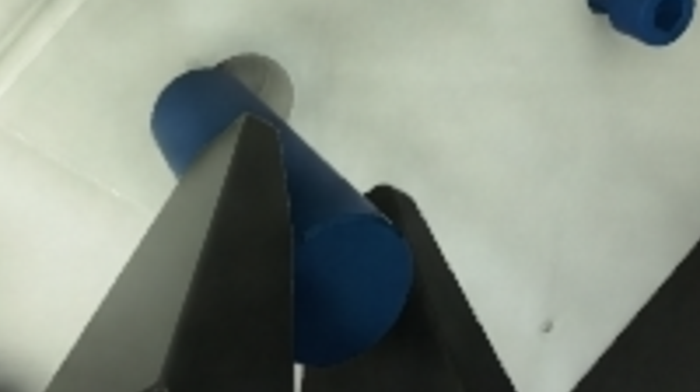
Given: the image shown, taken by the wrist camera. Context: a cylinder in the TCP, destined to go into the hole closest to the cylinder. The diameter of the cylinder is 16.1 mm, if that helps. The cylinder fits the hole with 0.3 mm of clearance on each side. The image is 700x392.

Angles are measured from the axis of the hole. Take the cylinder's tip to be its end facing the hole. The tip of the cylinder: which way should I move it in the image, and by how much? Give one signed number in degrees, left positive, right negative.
-3°
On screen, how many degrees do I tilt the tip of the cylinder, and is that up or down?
4°, up
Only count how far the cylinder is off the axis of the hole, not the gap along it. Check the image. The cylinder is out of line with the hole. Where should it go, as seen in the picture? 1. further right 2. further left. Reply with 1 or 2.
1
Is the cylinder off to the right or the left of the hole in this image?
The left
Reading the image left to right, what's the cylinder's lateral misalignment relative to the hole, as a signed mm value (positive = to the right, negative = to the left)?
-8 mm
